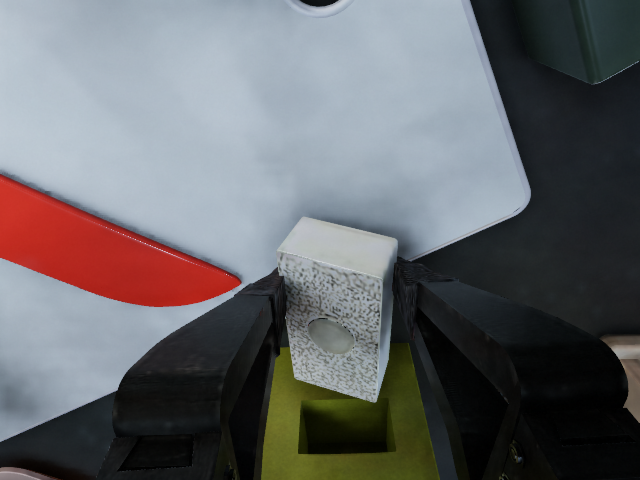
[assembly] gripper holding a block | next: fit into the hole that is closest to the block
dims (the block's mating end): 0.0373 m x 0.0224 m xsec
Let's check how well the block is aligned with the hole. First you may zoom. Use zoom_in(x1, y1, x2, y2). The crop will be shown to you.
zoom_in(190, 170, 500, 480)
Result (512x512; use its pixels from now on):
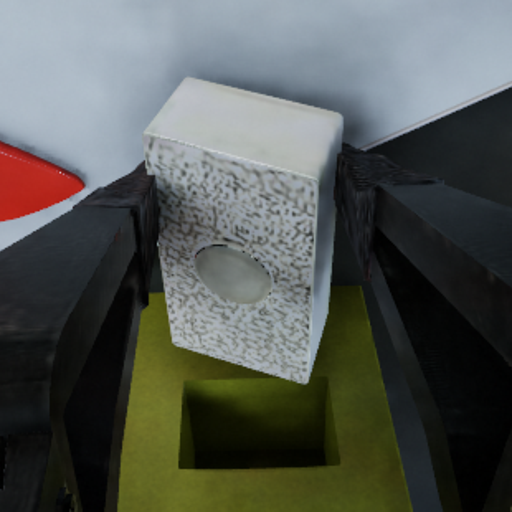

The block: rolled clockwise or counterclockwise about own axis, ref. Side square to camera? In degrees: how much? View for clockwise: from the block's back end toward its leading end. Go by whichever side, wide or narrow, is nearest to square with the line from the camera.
Clockwise, 21 degrees

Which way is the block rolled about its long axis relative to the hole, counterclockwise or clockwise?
Clockwise

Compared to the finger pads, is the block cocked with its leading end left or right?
Right

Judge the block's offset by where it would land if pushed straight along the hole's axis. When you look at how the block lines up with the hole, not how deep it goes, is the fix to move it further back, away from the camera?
No

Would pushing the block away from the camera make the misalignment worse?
Yes

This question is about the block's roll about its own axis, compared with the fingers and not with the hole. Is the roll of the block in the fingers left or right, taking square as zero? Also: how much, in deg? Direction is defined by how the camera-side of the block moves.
Left, 23 degrees

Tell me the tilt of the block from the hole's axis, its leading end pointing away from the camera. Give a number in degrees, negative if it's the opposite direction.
2

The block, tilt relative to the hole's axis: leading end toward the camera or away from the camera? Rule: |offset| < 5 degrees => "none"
none
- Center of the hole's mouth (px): [256, 420]
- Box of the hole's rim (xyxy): [177, 376, 341, 470]
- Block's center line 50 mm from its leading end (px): [243, 191]
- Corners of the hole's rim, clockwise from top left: [183, 380], [327, 376], [341, 466], [177, 470]
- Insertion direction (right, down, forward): [0.07, 0.83, 0.55]
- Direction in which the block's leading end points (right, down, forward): [0.07, 0.81, 0.58]

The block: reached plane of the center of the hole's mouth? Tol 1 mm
No
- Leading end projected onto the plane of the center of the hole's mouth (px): [252, 353]
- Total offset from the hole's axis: 19.5 mm
